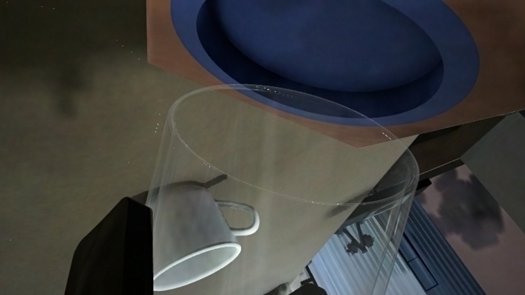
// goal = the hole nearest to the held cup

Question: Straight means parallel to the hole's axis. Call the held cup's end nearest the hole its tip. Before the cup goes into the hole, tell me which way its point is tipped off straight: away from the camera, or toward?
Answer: Away
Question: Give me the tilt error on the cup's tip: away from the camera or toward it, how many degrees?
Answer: Away from the camera, 11°
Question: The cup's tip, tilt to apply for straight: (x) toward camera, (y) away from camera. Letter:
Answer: x
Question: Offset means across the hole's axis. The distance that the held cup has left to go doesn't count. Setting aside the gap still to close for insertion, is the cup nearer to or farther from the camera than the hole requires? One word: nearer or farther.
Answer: farther
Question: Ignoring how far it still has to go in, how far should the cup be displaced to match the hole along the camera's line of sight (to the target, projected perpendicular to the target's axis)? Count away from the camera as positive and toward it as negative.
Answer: -3.4 mm
